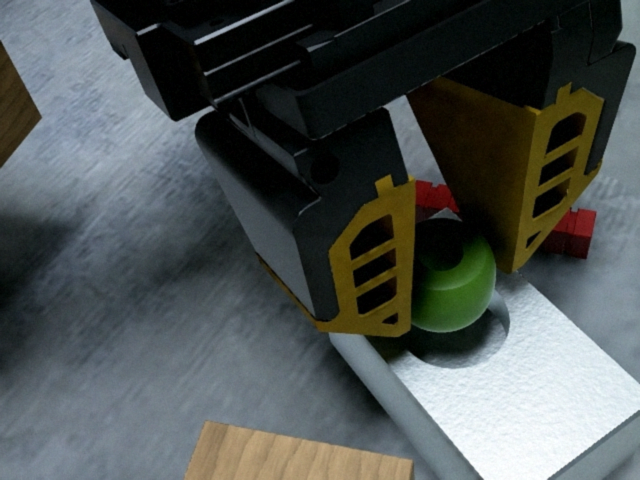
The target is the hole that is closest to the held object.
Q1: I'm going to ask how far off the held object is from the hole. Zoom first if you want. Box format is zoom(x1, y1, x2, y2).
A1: zoom(350, 210, 570, 430)
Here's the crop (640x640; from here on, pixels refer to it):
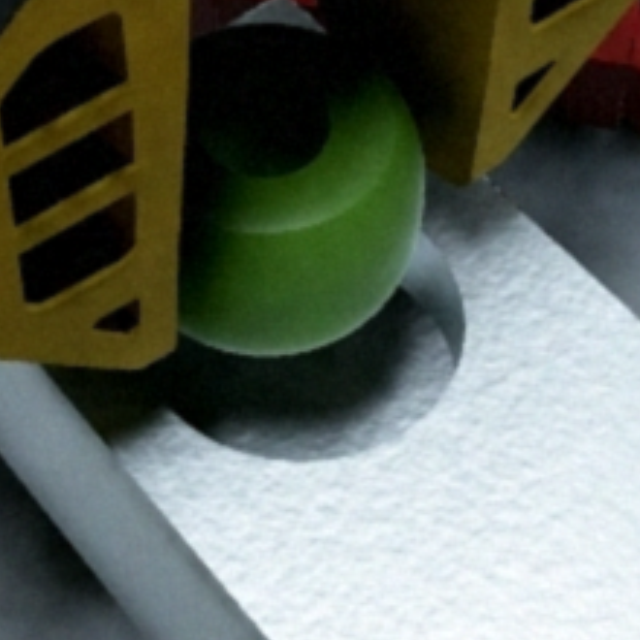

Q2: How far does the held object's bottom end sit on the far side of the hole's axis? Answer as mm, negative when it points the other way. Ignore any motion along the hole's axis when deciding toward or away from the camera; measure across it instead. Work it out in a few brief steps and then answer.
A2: Bottom at x=263, y=248, hole at x=295, y=316
Gap along the axis ≈ 4.8 mm
Pushed straight in, it lands at x=263, y=276
Its miss has a component of 38.8 px away from the camera
Scale that way ≈ 8.72 px/mm
Offset = 38.8 / 8.72 = 4.4 mm
So: 4.4

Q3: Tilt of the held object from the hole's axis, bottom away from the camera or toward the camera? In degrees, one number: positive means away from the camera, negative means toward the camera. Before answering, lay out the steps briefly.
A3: If it were straight, the held object would be seen about 35° from end-on
It's seen about 34° from end-on
Its upper end leans 35 - 34 = 1° toward the camera, so its bottom points away from the camera
So: 1

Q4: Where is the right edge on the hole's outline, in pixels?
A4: x=465, y=319

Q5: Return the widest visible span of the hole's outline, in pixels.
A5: 335 px

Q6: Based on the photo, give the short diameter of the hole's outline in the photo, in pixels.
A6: 277 px

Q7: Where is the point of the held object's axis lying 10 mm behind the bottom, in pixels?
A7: x=263, y=187

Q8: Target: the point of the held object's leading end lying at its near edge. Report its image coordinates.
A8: x=262, y=364

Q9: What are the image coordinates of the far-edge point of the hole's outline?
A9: x=295, y=183

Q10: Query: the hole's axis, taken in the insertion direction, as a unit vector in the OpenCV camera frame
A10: [0.13, 0.63, 0.77]

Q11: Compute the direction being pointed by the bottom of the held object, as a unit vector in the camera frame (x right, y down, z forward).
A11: [0.12, 0.61, 0.78]

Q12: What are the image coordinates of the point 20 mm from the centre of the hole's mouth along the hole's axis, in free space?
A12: x=297, y=191

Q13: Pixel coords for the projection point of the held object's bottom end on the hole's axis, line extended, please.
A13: x=296, y=287

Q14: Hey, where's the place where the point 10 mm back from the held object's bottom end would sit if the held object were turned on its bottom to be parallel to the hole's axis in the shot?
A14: x=262, y=185

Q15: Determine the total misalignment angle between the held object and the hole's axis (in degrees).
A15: 1 degree
